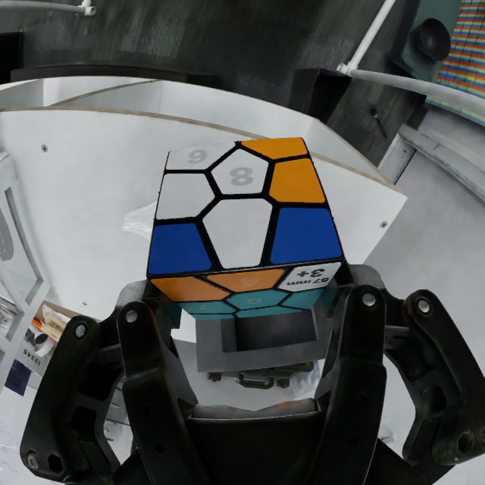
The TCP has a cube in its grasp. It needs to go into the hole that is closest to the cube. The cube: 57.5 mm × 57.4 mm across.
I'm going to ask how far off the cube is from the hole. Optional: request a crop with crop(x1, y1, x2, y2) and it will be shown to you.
crop(100, 120, 370, 390)
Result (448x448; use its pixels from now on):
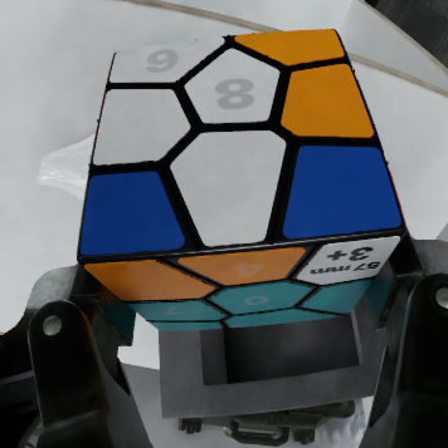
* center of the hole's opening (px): [272, 300]
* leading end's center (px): [246, 239]
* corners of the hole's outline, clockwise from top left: [195, 244], [334, 217], [364, 363], [203, 386]
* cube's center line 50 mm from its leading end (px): [232, 140]
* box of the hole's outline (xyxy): [195, 217, 364, 386]
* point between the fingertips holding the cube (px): [240, 184]
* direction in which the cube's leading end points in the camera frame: [0.08, 0.50, 0.86]
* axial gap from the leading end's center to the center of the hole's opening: 39.4 mm
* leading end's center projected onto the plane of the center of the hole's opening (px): [269, 276]
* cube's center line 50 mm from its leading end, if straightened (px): [191, 148]

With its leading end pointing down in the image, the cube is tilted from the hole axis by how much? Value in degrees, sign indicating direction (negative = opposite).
1

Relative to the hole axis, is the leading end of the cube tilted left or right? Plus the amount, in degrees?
left, 10°

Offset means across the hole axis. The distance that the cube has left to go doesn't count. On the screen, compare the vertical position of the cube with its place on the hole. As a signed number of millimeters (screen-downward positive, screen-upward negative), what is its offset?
-10.6 mm

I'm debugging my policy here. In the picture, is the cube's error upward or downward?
Upward
